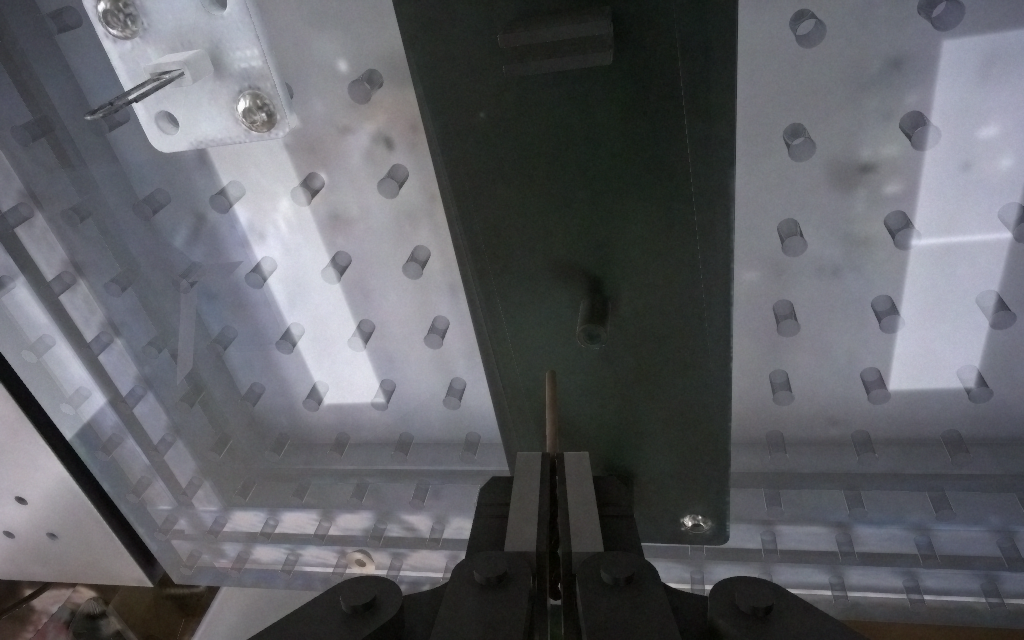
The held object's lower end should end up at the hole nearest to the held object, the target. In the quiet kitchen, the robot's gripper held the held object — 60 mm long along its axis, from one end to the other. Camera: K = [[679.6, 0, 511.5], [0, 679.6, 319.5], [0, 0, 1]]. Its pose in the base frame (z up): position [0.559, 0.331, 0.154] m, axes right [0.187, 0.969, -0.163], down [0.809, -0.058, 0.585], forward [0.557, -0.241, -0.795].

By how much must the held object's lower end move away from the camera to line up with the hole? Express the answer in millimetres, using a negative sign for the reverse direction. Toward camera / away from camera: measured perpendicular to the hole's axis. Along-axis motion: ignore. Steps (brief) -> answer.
Leading end at (551, 373), hole at (592, 337)
Gap along the axis ≈ 10.5 mm
Pushed straight in, it lands at (556, 346)
Its miss has a component of 14.3 px farther from the camera
Scale that way ≈ 3.11 px/mm
Offset = 14.3 / 3.11 = 4.6 mm
Answer: -4.6
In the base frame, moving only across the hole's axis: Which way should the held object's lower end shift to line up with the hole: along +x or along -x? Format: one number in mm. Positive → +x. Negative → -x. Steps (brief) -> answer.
Move right ≈ 8.6 mm, along [0.25, 0.97, 0.00]
Move farther from the camera ≈ -4.6 mm, along [0.97, -0.25, 0.00]
x: 8.6 × 0.25 + -4.6 × 0.97 = -2.3 mm
Answer: -2.3
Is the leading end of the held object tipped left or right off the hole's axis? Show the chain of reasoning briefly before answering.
Leading end at (551, 373)
50 mm back along its center line: (554, 550)
If it were straight, that would be at (519, 548)
The difference has a component of 34.5 px right
At about 5.45 px/mm, that's 34.5 / 5.45 = 6.3 mm
Its back end leans asin(6.3 / 50) = 7° that way, so its leading end points left
Answer: Left
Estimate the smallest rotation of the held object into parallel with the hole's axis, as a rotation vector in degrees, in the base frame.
[7, -1, 0]
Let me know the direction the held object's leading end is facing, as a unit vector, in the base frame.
[-0.02, -0.13, -0.99]
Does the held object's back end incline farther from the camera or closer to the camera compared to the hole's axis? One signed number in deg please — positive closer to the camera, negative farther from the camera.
1
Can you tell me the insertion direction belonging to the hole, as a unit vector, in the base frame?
[0.00, 0.00, -1.00]
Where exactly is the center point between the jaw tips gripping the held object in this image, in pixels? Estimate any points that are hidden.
(554, 509)
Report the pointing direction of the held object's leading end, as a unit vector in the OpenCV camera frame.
[0.04, -0.59, 0.81]
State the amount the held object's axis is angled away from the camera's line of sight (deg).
41
